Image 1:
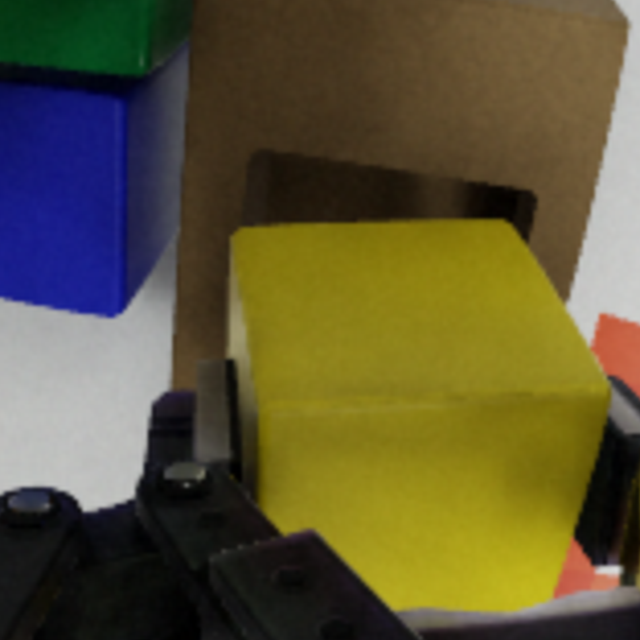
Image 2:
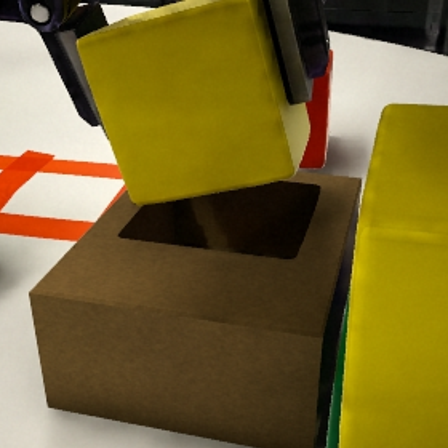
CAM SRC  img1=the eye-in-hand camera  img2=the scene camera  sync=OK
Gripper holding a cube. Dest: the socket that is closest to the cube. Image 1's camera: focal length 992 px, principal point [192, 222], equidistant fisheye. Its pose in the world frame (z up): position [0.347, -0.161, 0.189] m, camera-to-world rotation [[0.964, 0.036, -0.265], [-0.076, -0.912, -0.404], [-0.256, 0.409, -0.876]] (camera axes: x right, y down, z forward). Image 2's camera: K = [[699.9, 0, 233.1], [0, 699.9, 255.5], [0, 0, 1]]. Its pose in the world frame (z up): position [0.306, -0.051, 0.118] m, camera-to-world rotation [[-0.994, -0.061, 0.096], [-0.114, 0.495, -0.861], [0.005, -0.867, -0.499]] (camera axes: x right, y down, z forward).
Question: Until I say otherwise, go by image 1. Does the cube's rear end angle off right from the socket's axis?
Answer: yes
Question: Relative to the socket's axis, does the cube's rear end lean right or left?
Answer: right
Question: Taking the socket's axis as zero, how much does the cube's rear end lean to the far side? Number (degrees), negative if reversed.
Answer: +2
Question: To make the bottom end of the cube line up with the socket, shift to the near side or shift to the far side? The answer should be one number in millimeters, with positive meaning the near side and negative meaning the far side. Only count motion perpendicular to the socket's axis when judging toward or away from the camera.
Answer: +1
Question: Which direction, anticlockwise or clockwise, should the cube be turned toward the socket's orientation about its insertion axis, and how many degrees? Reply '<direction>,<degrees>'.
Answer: clockwise,4
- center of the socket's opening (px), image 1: [373, 296]
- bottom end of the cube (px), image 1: [363, 337]
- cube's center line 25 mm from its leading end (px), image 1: [386, 425]
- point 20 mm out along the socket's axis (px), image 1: [362, 350]
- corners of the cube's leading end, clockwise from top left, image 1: [228, 220], [512, 215], [474, 434], [227, 444]
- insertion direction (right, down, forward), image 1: [0.26, -0.41, 0.88]
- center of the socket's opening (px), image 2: [227, 209]
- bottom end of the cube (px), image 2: [228, 167]
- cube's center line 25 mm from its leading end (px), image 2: [207, 89]
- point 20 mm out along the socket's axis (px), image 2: [227, 151]
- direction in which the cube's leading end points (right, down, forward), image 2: [0.25, 0.89, 0.39]
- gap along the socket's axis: 14 mm
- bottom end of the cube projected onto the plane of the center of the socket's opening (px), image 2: [228, 208]
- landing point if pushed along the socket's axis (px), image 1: [371, 299]
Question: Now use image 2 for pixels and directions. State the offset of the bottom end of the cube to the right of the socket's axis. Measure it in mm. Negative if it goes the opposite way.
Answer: 0
